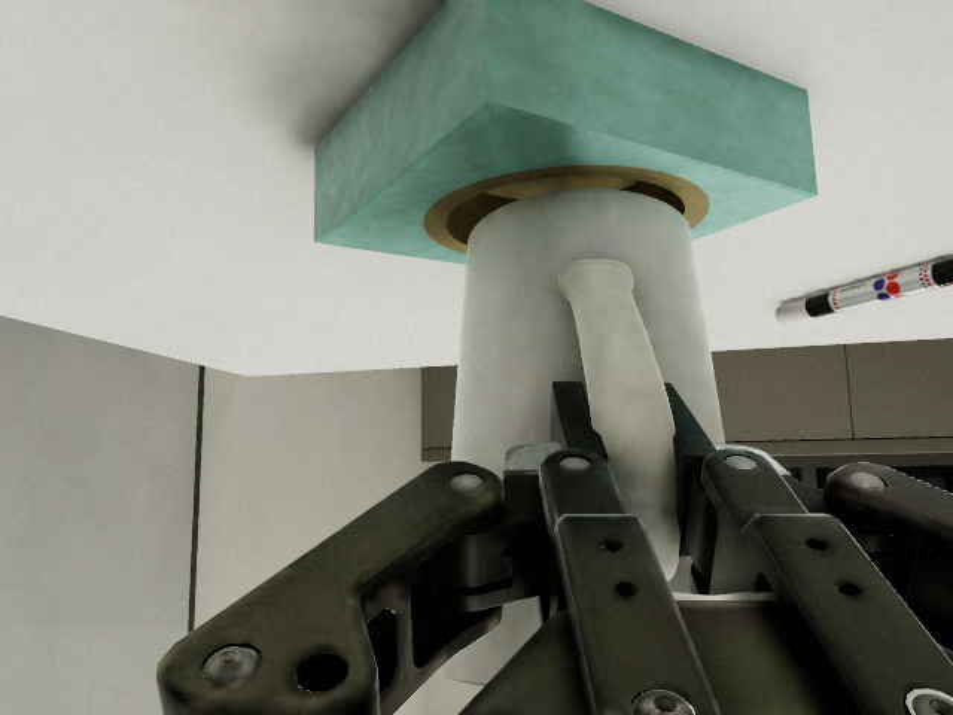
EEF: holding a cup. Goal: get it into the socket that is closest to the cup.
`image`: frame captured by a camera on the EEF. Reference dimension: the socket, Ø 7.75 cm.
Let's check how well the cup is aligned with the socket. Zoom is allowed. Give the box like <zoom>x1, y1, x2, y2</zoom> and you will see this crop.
<zoom>450, 0, 930, 480</zoom>
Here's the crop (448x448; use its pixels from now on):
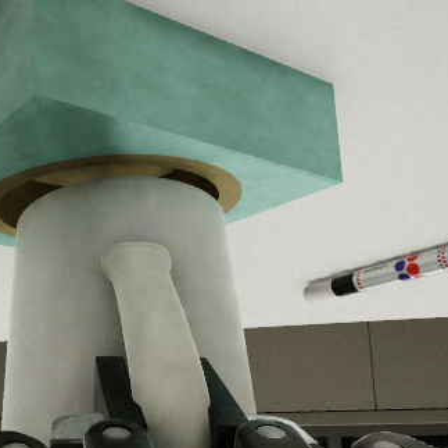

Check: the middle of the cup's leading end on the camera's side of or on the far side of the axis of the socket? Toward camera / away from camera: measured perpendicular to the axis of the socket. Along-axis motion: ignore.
camera's side

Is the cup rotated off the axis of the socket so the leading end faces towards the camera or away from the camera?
away

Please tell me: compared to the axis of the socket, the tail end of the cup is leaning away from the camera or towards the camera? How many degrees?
towards, 8°
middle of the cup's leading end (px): [118, 226]
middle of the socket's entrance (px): [105, 208]
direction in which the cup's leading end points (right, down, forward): [0.00, -0.96, 0.29]
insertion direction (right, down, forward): [-0.03, -0.99, 0.16]
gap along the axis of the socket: 8.8 mm
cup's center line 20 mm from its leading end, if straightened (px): [121, 283]
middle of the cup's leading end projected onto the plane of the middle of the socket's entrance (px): [117, 201]
